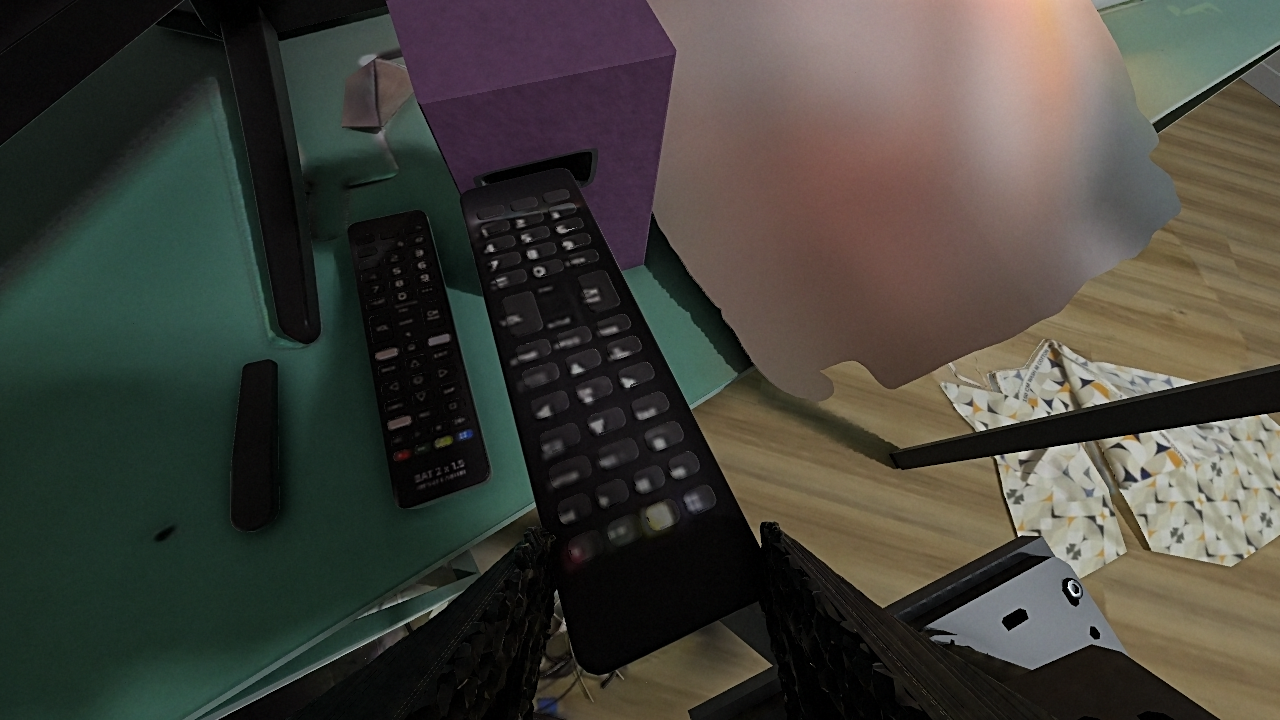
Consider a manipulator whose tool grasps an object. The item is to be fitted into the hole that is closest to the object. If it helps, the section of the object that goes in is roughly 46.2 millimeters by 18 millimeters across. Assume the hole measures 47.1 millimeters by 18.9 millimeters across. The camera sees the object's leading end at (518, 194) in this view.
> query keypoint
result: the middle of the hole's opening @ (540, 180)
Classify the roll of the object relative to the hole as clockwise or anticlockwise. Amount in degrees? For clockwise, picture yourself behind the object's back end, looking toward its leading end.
Anticlockwise, 1°
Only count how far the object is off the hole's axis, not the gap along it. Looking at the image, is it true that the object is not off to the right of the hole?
Yes
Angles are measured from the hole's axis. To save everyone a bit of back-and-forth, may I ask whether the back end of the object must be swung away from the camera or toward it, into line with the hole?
Away
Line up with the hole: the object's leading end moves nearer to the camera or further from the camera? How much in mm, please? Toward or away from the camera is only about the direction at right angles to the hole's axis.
Further, 0.6 mm
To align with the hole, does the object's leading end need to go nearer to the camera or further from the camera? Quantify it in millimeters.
Further, 0.6 mm
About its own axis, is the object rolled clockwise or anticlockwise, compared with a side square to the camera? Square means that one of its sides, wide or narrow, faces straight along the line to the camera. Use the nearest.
Clockwise
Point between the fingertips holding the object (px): (655, 548)
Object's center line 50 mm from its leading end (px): (549, 275)
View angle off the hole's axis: 47°
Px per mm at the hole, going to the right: 2.3
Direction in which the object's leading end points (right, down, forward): [-0.37, -0.79, 0.49]
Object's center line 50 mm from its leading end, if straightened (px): (555, 292)
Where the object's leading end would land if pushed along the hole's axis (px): (516, 187)
